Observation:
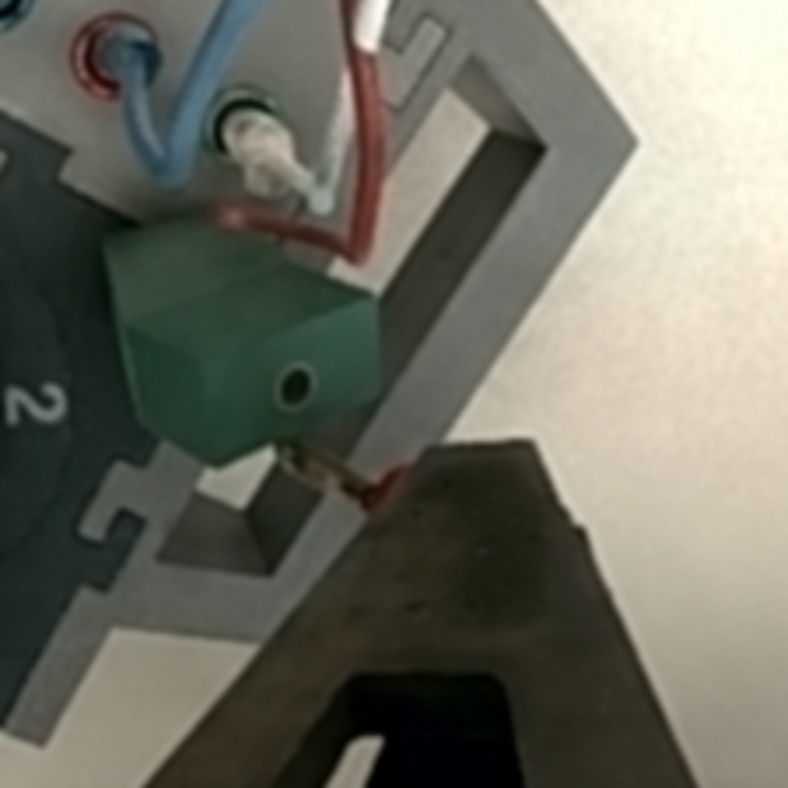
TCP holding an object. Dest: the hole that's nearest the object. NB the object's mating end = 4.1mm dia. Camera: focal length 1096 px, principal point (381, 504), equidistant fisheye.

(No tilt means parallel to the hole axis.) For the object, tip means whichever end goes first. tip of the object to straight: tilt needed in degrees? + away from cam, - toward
+3°
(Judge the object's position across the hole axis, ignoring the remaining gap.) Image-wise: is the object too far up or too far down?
Too far down
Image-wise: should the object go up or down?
Up
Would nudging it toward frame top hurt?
No
